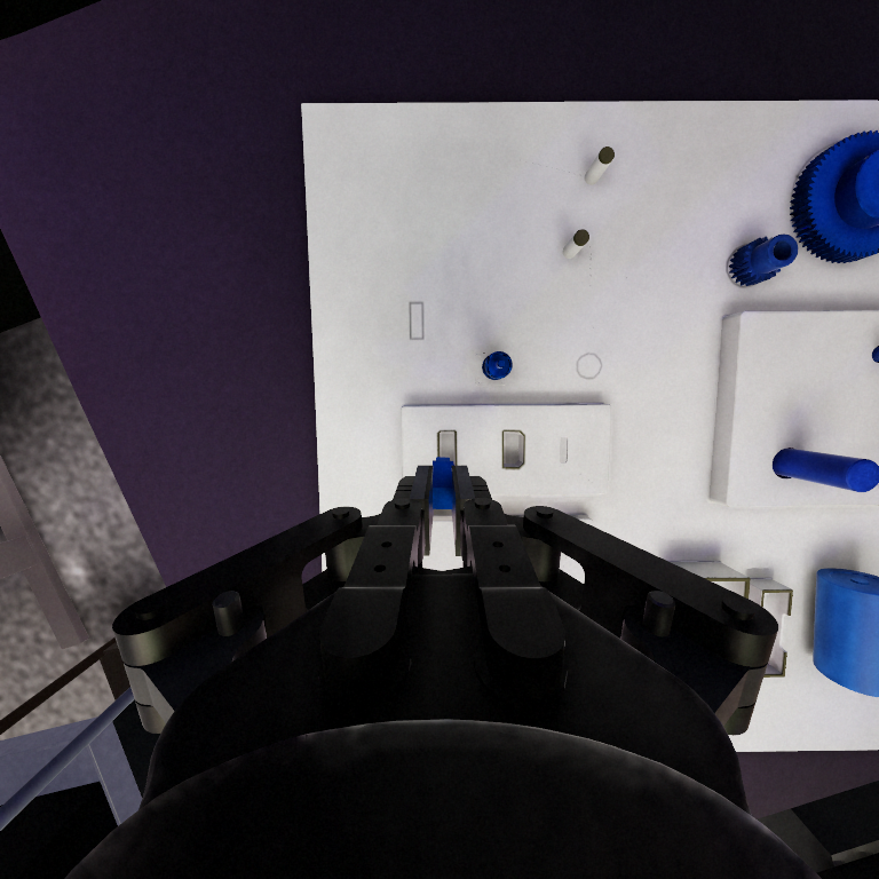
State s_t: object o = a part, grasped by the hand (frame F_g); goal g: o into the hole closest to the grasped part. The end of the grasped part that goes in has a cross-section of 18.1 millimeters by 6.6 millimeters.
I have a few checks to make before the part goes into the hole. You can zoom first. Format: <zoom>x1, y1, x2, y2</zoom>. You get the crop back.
<zoom>380, 400, 500, 520</zoom>
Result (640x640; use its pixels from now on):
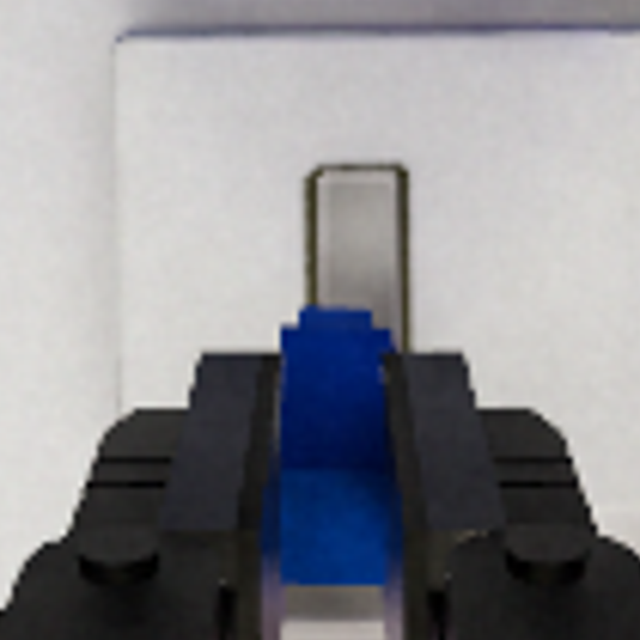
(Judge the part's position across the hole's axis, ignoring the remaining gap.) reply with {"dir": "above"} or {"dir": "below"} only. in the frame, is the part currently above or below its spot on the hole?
{"dir": "below"}
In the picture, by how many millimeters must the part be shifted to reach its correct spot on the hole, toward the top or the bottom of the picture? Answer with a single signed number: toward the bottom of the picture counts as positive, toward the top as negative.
-7.8 mm
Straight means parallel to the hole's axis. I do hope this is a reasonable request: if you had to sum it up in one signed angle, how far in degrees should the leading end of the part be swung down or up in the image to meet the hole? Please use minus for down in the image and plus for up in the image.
-10.5°
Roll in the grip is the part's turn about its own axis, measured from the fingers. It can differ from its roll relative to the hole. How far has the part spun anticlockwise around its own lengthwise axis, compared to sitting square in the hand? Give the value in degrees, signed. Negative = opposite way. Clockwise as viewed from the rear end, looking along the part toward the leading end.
0.4
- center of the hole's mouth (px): (359, 269)
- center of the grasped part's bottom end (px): (336, 400)
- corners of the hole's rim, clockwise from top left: (316, 173), (398, 172), (401, 364), (319, 365)
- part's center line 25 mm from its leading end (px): (340, 522)
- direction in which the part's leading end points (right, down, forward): [0.00, -0.28, 0.96]
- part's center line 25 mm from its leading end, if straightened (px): (341, 466)
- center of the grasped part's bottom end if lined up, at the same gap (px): (368, 313)
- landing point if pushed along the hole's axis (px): (331, 343)
